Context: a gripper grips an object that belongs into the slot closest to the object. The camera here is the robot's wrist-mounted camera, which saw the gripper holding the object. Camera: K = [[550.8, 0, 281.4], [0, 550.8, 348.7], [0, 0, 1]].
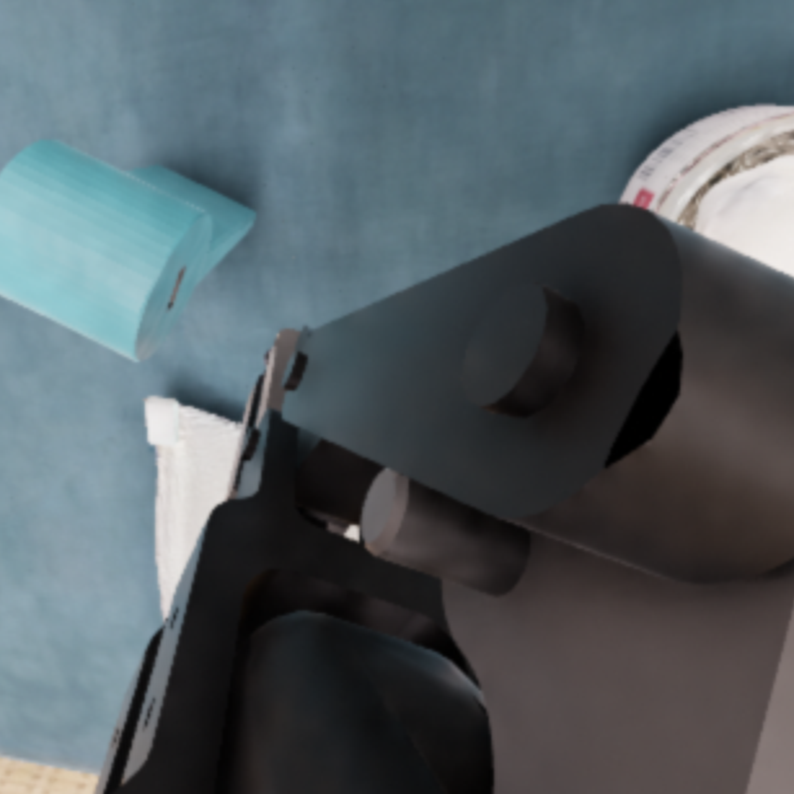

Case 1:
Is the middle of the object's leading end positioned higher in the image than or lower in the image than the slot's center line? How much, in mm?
Lower, 4 mm

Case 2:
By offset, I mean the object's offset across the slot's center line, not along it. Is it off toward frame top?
No

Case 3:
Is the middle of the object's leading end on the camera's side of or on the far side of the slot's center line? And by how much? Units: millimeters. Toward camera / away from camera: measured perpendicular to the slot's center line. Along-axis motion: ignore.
Unclear from this view: somewhere between 9 mm to the camera's side and 2 mm to the far side. A closer look or another angle would help.

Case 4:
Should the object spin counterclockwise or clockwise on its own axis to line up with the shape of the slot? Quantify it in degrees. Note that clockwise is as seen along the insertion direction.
Unclear from this view: somewhere between 21 degrees clockwise and 13 degrees counterclockwise. I'd look again from closer, or from another side.

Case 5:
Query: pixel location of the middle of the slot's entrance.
(176, 289)

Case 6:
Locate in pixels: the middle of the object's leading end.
(265, 354)

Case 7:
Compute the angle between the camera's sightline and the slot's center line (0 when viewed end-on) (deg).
77 degrees

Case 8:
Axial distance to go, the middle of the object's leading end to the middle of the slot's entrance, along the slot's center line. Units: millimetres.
25 mm

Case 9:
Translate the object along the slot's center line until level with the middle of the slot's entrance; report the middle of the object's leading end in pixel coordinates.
(167, 306)

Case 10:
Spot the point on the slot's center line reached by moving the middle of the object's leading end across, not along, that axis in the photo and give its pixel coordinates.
(273, 337)
